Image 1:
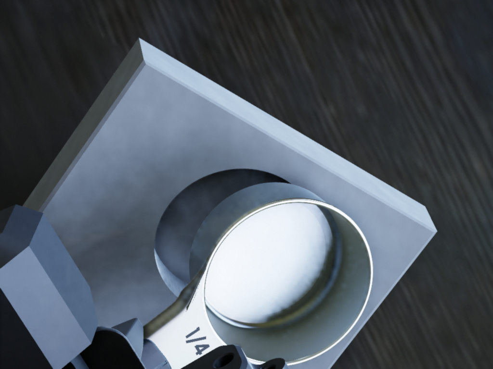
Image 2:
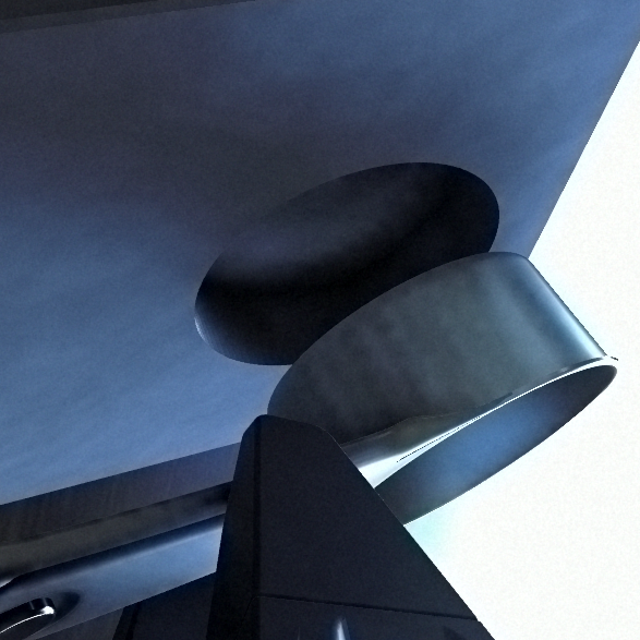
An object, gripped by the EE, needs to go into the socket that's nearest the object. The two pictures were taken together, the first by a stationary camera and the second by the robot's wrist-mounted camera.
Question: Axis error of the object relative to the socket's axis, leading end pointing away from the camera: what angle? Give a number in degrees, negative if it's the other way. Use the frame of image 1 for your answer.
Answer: 2.7
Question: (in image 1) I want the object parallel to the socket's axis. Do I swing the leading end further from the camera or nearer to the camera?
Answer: Nearer
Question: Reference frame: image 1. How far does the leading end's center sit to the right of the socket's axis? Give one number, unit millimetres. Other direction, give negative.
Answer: 7.9
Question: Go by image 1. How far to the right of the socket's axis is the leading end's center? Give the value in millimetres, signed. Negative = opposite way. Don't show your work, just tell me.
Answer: 7.9
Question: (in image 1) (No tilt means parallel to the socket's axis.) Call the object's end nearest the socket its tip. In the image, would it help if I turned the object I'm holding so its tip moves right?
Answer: Yes
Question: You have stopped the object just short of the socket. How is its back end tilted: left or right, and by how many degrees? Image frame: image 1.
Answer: Right, 10.6°
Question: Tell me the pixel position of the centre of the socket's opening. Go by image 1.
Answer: x=237, y=243
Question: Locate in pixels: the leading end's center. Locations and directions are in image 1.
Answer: x=264, y=255
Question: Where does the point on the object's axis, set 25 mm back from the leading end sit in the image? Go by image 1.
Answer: x=287, y=283
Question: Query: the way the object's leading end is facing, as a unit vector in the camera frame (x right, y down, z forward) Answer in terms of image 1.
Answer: [-0.30, -0.33, 0.89]
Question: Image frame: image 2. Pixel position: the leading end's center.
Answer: x=397, y=341
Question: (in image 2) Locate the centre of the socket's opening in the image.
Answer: x=350, y=275
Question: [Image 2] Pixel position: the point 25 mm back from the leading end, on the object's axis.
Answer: x=470, y=459
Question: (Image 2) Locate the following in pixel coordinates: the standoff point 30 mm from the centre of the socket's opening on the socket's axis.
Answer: x=414, y=418
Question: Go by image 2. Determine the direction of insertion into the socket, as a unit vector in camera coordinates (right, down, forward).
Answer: [-0.34, -0.83, 0.44]
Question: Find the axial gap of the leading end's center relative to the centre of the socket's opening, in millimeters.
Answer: 12.1 mm
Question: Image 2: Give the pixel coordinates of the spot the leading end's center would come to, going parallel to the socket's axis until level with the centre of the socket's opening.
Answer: x=372, y=287
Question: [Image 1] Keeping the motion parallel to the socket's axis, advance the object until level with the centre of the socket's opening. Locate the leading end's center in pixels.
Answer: x=259, y=239
